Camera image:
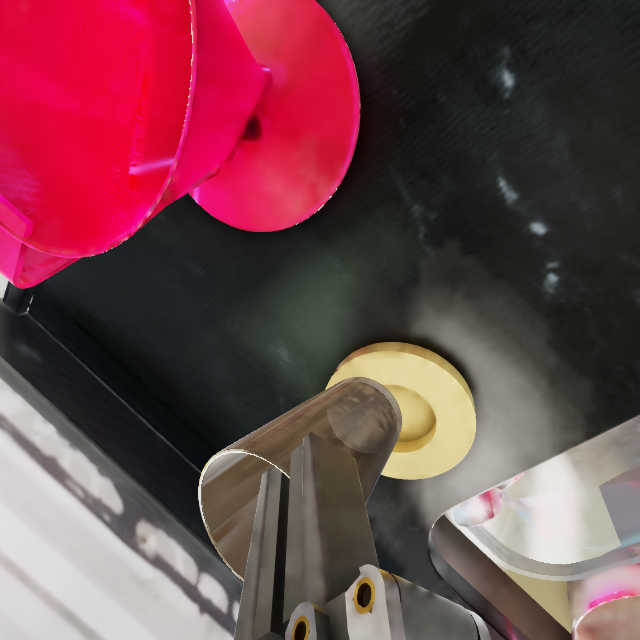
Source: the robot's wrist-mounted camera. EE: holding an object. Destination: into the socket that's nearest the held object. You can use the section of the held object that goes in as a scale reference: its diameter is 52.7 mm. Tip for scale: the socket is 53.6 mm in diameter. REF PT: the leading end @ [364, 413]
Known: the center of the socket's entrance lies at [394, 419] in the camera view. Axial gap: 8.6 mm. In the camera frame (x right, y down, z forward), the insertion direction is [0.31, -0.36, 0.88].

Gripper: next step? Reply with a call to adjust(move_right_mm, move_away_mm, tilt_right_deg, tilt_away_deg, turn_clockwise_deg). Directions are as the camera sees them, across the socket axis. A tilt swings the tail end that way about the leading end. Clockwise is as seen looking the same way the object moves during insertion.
adjust(19.5, 3.8, 12, 7, 0)
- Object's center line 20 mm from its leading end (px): [352, 426]
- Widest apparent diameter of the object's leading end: 80 px
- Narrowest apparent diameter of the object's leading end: 65 px
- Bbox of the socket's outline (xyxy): [355, 384, 436, 452]
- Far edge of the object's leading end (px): [355, 445]
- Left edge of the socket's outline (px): [355, 406]
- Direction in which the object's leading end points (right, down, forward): [0.48, -0.18, 0.86]
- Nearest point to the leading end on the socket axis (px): [392, 427]
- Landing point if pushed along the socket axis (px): [367, 405]
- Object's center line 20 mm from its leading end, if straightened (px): [357, 432]
